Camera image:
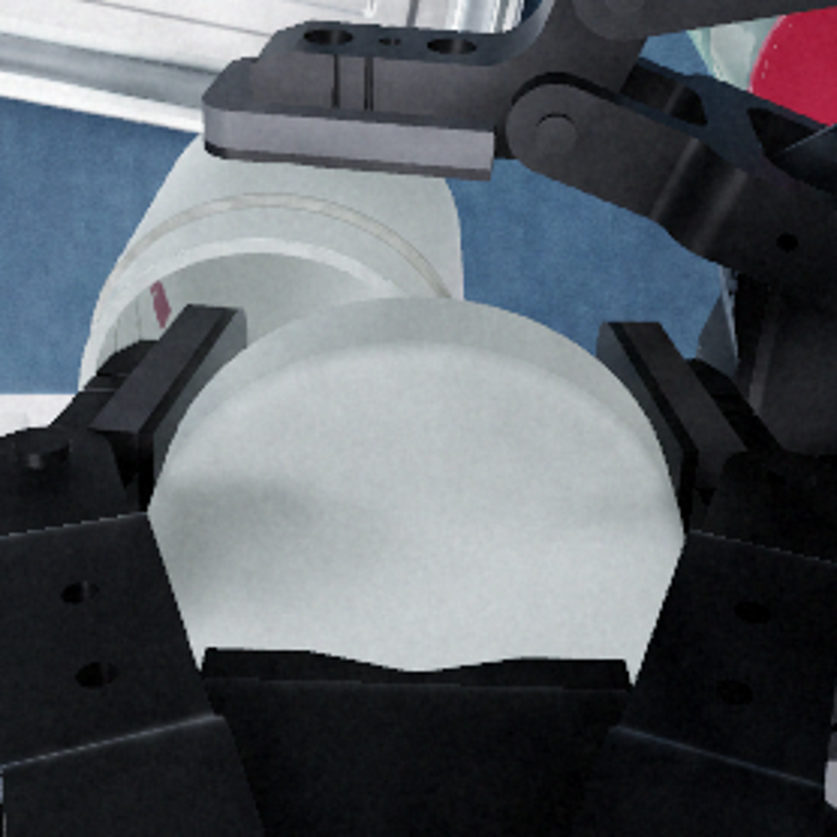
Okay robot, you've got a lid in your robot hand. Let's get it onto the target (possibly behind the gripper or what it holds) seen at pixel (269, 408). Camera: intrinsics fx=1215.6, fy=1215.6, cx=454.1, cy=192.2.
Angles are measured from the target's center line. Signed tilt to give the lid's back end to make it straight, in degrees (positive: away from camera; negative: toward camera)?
+2°

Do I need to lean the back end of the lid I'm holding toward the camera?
No.

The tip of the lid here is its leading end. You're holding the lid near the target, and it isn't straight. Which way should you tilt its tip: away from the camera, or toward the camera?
toward

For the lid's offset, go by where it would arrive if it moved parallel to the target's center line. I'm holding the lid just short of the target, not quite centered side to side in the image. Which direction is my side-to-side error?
Rightward.

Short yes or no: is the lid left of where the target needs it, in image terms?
No
